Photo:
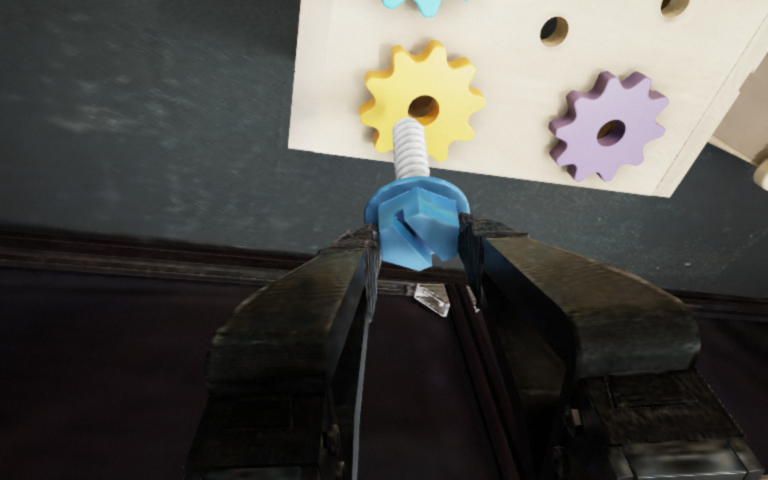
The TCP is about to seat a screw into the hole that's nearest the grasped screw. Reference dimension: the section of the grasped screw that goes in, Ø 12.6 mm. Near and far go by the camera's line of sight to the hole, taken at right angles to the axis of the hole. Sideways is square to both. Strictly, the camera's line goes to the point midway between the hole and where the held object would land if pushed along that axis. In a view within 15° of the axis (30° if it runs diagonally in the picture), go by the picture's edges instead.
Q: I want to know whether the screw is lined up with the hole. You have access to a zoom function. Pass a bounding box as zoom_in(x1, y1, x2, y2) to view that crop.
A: zoom_in(340, 70, 490, 220)
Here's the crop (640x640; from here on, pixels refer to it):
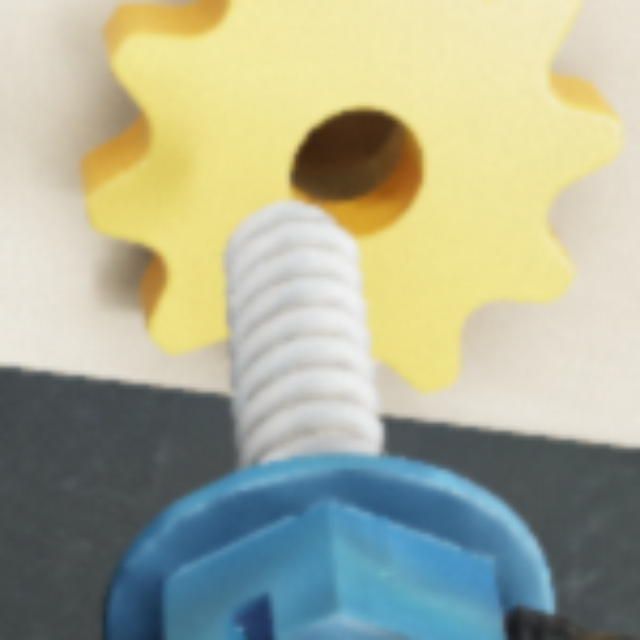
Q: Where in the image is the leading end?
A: [282, 250]
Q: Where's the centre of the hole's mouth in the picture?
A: [357, 175]
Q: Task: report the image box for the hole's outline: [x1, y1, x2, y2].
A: [290, 108, 423, 238]
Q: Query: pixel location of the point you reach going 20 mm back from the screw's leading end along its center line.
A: [296, 392]
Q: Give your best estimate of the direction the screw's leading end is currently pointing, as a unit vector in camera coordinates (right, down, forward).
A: [-0.03, -0.76, 0.65]
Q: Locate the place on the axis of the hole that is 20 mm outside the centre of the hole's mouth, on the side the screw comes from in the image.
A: [397, 261]
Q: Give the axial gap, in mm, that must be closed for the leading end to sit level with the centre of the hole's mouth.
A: 17.4 mm
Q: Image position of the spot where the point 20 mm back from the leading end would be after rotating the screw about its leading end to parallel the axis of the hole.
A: [319, 351]
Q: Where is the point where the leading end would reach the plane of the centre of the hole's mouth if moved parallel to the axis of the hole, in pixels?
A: [255, 175]
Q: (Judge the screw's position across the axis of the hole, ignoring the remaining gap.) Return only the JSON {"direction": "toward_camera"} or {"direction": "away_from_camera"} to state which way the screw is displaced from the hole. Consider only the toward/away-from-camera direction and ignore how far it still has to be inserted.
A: {"direction": "toward_camera"}
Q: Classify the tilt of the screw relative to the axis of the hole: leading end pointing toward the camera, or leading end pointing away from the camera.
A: toward
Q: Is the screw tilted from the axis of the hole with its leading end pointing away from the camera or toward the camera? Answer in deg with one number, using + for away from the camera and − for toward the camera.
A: -9
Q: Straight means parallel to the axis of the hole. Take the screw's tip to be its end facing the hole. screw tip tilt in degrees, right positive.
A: 9
